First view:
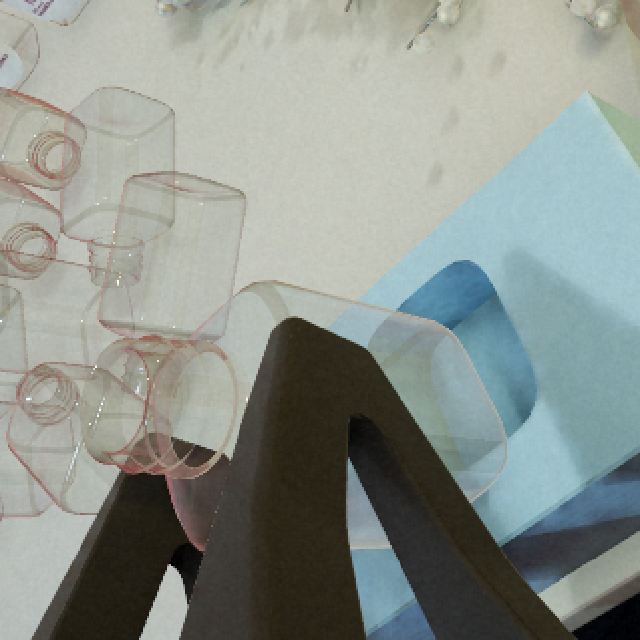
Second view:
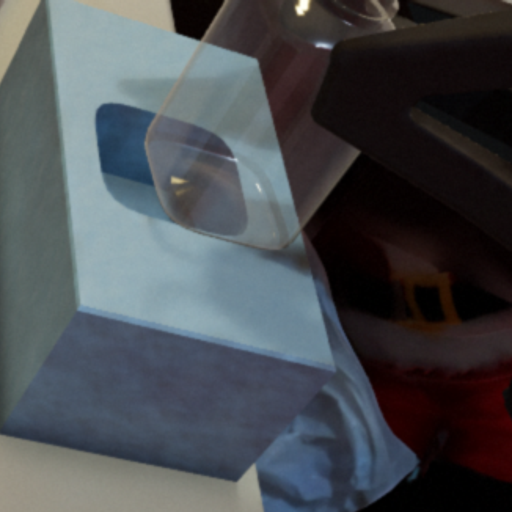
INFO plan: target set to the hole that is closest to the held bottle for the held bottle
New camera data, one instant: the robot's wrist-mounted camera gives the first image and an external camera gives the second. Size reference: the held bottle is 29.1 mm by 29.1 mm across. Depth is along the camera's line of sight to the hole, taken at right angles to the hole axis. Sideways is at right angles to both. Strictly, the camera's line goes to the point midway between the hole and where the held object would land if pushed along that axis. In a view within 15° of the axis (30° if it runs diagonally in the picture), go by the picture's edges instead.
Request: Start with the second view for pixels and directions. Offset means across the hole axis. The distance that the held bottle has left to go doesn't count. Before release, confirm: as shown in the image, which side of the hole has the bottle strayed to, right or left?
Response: Right
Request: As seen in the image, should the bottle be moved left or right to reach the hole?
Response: Left
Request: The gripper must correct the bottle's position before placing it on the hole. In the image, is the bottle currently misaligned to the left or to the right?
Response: To the right
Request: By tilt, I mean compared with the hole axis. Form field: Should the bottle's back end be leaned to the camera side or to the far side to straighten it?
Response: The back end should be leaned 4° to the camera side.
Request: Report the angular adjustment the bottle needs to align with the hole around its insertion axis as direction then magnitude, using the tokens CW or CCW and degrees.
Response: CW 2
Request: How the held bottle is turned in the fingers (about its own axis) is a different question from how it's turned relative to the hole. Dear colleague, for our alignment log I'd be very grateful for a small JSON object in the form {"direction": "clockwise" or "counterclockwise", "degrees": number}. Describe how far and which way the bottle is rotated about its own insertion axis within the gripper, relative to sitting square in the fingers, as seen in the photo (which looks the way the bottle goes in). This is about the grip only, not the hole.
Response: {"direction": "counterclockwise", "degrees": 3}
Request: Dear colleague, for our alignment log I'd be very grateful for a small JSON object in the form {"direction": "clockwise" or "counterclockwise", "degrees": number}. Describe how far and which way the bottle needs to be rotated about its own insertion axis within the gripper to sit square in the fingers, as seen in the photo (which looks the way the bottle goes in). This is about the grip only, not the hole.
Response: {"direction": "clockwise", "degrees": 3}
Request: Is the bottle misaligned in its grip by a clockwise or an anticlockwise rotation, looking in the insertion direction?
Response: Anticlockwise
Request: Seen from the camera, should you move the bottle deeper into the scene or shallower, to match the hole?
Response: Deeper
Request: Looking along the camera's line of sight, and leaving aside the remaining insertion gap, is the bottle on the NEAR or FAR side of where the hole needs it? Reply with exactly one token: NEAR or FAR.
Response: NEAR
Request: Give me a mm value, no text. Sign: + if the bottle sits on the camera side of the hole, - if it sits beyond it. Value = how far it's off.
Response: 2.5
